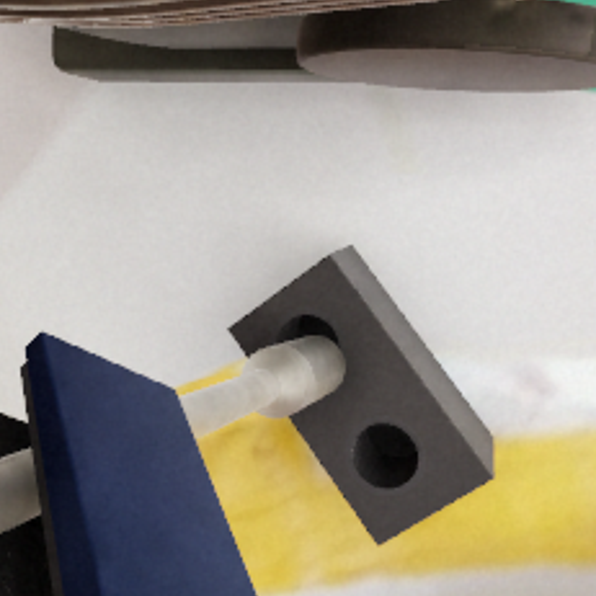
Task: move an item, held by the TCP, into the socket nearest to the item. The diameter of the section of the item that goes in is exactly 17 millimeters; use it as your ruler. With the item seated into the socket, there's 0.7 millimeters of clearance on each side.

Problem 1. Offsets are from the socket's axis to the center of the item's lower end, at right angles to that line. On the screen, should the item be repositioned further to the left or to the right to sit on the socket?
It should be repositioned further to the left.
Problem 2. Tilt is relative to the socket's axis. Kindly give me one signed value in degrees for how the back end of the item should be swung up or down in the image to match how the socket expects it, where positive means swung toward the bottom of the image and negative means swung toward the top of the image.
+5°
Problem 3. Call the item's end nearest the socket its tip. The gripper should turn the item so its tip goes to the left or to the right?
So the tip goes to the left.
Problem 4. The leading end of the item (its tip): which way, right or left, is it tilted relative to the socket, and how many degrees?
Right, 5°
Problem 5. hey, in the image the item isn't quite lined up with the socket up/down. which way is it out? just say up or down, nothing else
down
